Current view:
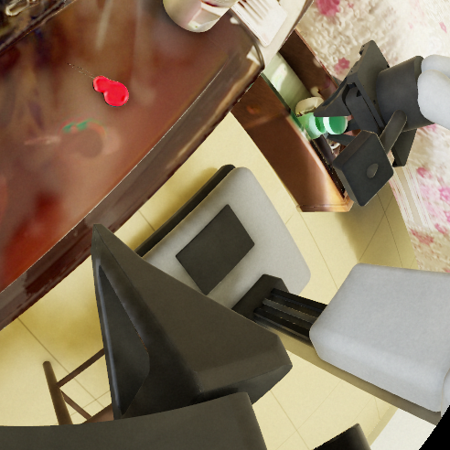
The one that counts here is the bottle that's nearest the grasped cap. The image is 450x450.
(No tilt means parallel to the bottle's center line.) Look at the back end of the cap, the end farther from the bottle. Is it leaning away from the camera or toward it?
Toward it
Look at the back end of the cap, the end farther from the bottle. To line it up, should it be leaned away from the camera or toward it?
Away
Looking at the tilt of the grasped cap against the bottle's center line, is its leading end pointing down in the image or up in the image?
Up
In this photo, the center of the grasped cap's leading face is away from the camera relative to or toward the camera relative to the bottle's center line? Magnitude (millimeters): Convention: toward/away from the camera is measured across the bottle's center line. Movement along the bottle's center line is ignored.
0.9 mm away
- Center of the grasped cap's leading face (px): (332, 120)
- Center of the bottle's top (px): (321, 122)
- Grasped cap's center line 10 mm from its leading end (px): (337, 120)
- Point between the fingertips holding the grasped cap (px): (322, 123)
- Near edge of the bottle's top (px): (315, 124)
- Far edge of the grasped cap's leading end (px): (342, 117)
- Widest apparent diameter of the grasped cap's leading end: 28 px
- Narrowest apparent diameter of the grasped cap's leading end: 19 px
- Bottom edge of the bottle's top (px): (324, 133)
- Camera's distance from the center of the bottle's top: 41.5 cm
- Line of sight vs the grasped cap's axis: 38°
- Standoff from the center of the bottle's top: 17.6 mm
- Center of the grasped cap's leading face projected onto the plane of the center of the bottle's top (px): (322, 123)
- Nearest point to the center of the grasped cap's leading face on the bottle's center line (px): (332, 119)
